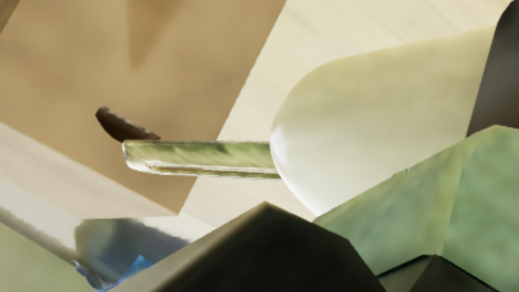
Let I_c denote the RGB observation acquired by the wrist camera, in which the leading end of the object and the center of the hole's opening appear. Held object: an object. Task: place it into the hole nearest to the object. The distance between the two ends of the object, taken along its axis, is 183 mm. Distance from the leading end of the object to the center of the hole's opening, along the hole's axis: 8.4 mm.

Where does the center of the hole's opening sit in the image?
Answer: [125, 131]

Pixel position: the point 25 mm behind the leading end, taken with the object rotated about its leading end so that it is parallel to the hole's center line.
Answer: [201, 159]

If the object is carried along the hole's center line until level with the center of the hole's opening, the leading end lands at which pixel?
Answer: [111, 168]

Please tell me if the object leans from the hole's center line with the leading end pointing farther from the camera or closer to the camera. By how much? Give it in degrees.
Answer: 0.4° farther

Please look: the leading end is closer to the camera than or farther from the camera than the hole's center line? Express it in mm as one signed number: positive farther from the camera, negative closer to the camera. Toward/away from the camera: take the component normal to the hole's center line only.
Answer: -3

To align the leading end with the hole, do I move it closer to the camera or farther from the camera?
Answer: farther
